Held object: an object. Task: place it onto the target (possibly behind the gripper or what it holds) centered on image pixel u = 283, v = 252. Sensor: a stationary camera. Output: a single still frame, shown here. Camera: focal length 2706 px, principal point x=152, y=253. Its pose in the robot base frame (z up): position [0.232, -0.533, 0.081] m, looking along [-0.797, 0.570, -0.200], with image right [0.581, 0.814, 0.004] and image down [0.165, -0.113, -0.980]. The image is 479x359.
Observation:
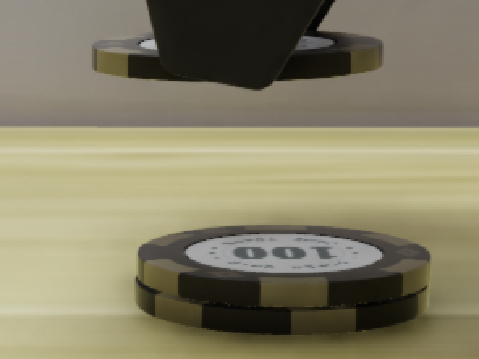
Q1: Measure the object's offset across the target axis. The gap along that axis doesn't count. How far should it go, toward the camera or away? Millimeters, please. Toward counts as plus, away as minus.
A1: +8.8 mm

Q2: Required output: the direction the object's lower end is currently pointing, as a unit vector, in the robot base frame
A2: [0.03, 0.00, -1.00]

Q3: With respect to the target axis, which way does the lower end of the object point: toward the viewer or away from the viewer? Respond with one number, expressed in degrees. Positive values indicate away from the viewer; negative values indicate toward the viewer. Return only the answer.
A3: -1

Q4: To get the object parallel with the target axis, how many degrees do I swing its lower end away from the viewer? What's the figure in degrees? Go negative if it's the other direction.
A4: 1

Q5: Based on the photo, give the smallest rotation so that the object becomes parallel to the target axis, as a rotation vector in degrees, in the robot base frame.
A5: [0, 2, 0]

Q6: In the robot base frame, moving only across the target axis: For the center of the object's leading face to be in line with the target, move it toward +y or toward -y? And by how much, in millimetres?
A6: -y, 0.1 mm
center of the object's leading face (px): x=237, y=66
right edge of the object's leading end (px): x=383, y=65
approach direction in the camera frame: [0.00, 0.98, 0.20]
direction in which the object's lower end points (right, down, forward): [0.01, 0.98, 0.17]
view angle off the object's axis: 84°
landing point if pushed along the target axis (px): x=235, y=238
